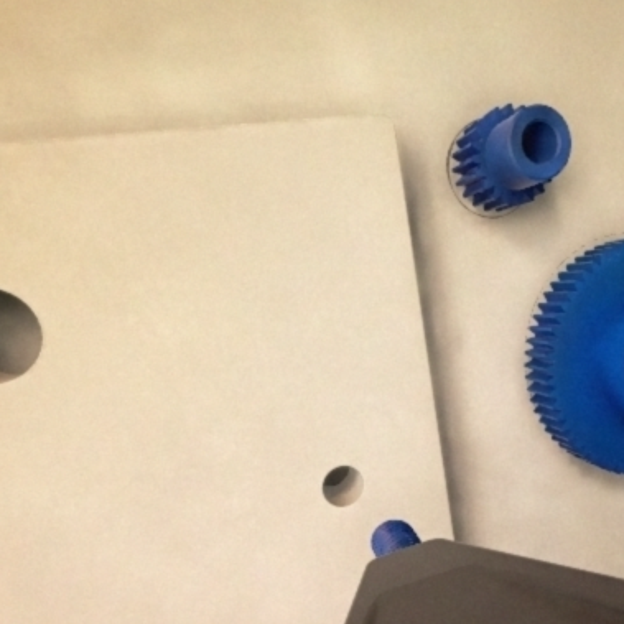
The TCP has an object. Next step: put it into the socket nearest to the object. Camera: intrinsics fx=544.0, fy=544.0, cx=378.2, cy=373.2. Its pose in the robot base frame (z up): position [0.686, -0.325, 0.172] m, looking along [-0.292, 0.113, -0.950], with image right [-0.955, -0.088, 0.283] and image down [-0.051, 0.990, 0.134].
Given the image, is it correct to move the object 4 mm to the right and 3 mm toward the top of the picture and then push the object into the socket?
Not yet. That move goes the wrong way. Tilt the object's tail end 3 degrees to the right, pivoting on its leading end. Move the object 4 mm to the left and 3 mm toward the top of the picture. Then slide it straight in.
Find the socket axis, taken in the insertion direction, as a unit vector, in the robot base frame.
[0.00, 0.00, -1.00]
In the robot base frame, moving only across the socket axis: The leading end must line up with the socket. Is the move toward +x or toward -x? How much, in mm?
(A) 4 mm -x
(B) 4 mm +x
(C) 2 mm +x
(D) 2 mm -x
B
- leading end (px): [392, 539]
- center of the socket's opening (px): [343, 486]
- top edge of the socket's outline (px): [343, 466]
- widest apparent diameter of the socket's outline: 43 px
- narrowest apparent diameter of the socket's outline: 38 px
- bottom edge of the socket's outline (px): [343, 506]
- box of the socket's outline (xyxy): [323, 466, 363, 506]
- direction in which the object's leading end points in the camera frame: [-0.24, -0.15, 0.96]
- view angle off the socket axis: 23 degrees
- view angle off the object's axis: 30 degrees
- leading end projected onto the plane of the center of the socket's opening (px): [361, 496]
